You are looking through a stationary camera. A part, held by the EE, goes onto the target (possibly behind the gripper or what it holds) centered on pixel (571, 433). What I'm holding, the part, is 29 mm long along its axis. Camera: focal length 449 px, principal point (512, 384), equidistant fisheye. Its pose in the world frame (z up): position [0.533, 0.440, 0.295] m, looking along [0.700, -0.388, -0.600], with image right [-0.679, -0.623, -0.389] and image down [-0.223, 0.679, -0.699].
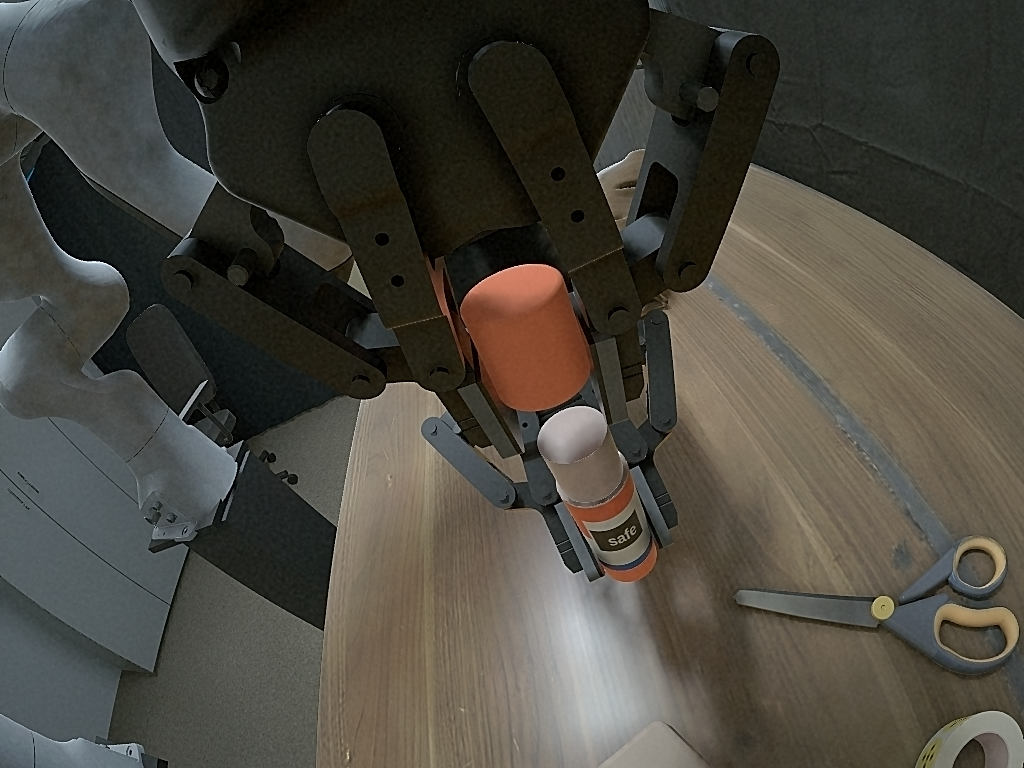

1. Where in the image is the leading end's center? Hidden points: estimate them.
(542, 376)
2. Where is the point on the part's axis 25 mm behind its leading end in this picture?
(514, 302)
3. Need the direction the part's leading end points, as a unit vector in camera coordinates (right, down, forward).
[0.32, 0.72, 0.62]
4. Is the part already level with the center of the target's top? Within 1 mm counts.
No
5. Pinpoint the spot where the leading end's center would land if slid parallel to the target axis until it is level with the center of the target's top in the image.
(572, 438)
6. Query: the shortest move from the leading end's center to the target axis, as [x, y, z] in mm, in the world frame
[1.7, -1.4, 0.0]
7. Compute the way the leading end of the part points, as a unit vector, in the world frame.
[0.05, 0.05, -1.00]
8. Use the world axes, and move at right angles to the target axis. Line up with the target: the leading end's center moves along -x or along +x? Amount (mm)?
+x, 2 mm
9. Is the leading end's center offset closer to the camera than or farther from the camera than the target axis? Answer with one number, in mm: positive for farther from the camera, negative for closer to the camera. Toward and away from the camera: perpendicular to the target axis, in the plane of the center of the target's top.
-2
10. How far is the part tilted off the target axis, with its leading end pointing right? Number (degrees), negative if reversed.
-3.9
